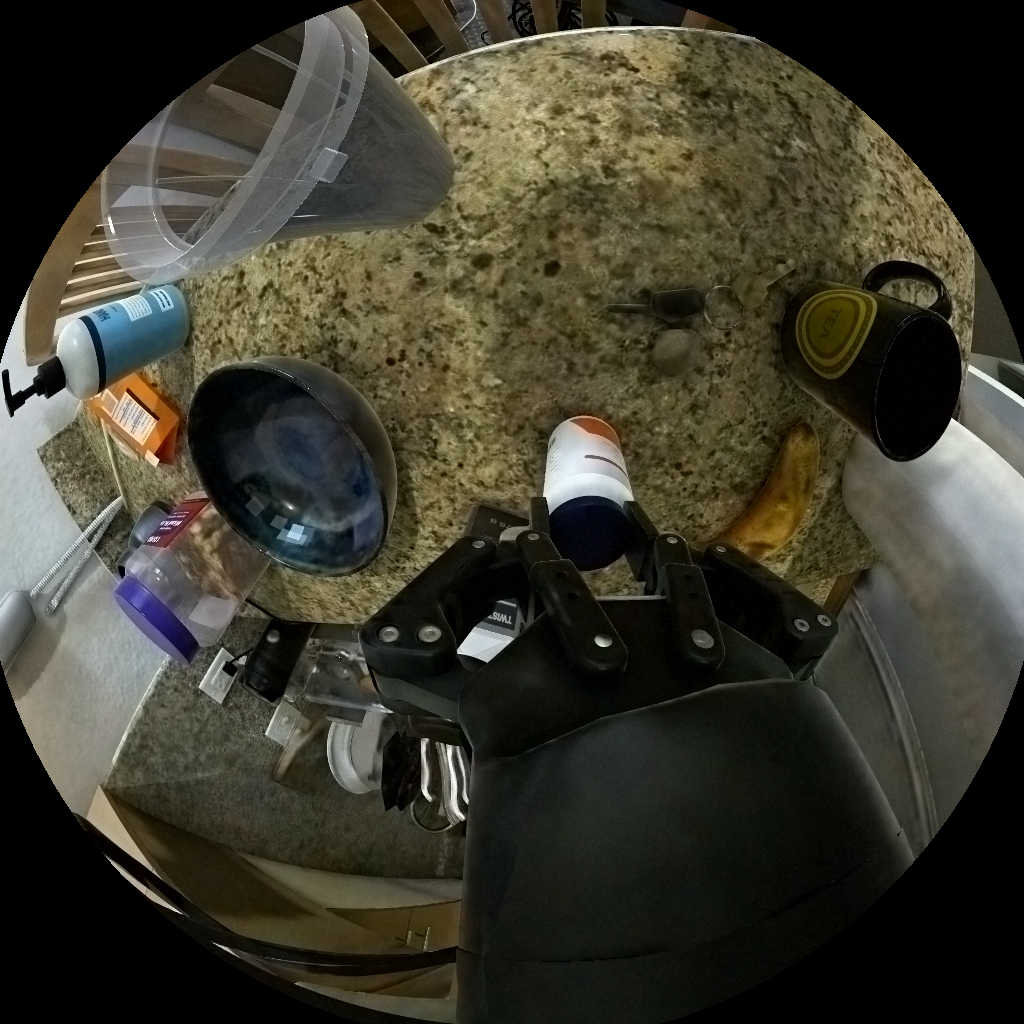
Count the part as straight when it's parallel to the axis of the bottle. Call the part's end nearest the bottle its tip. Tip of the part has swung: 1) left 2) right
1

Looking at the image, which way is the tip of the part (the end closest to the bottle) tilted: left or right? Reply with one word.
left

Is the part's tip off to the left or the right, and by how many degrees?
The left, 5°

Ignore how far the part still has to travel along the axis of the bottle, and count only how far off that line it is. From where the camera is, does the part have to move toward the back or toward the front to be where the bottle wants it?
back

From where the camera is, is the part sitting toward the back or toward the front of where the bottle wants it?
front

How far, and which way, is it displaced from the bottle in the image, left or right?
1.3 mm left

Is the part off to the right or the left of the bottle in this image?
The left
